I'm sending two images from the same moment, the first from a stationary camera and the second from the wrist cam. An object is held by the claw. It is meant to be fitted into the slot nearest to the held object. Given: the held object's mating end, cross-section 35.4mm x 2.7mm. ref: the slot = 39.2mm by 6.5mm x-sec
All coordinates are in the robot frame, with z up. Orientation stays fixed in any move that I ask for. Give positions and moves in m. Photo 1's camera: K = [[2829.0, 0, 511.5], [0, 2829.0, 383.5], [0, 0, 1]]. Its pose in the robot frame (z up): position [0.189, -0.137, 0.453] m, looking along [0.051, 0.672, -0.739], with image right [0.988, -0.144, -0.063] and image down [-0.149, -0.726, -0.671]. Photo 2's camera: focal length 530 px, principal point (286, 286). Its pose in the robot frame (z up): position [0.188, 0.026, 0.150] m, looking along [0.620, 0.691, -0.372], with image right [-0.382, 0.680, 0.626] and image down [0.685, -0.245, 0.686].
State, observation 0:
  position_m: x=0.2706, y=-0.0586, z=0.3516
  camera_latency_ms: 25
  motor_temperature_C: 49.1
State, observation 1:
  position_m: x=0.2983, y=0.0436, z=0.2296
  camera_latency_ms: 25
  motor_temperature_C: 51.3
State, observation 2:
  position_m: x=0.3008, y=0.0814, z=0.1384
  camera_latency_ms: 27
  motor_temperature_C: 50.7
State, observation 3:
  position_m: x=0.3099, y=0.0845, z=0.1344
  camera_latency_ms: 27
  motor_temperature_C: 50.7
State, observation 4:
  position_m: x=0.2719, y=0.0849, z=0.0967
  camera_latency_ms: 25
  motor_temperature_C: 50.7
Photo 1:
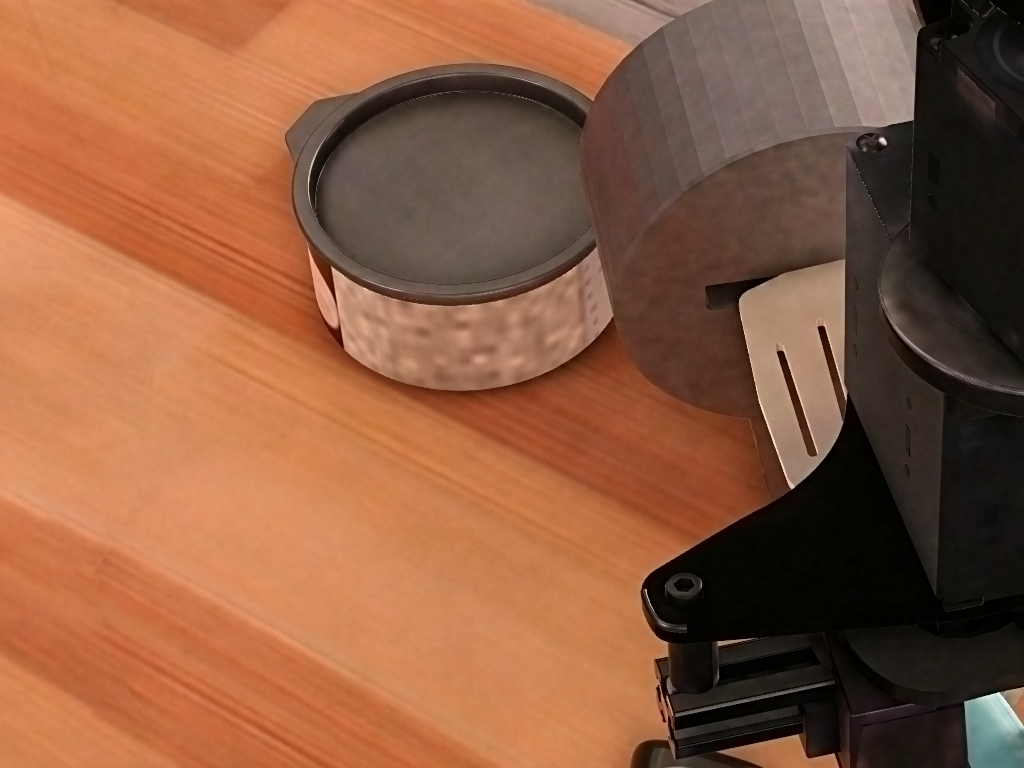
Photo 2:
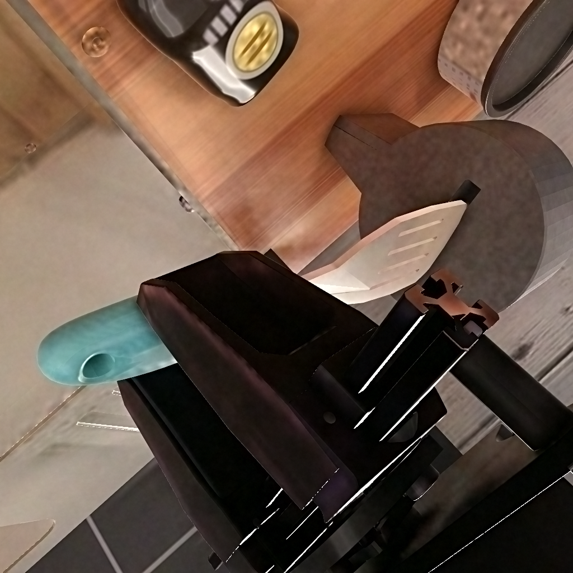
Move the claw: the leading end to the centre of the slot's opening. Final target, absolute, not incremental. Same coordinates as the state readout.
x=0.2697, y=0.0854, z=0.0924
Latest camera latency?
25 ms
